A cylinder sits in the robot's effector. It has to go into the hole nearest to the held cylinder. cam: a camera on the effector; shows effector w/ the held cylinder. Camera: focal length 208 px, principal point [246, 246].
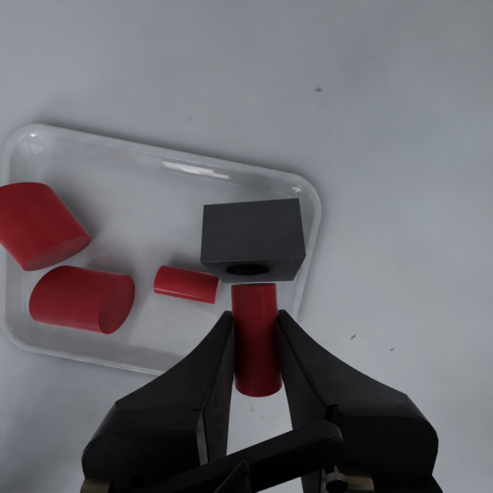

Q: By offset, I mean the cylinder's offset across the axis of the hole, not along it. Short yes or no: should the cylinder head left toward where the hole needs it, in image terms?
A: Yes
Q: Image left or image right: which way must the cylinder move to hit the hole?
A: Image left
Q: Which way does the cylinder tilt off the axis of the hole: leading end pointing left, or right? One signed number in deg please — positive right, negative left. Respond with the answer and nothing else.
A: -1
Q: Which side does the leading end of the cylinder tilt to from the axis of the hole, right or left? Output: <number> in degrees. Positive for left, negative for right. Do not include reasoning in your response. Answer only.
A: 1
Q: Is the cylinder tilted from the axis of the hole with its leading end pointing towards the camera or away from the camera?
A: towards
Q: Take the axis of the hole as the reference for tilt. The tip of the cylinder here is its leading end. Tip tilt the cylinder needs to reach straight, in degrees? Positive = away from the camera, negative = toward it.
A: +14°
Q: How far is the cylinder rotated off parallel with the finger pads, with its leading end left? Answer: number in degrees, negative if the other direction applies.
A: 0
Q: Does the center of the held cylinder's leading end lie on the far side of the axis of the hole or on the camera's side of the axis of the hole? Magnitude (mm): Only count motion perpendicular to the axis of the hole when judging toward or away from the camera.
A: Can't tell exactly from this view: probably between 9.0 mm to the camera's side and 1.0 mm to the far side. I'd look again from closer, or from another side.
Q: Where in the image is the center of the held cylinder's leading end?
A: [253, 284]
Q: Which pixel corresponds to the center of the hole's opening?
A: [247, 270]
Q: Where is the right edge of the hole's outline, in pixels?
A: [270, 269]
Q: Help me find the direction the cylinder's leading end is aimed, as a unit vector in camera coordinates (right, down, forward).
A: [-0.05, -0.99, 0.12]
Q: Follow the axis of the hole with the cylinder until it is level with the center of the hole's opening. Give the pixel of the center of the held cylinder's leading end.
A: [253, 268]
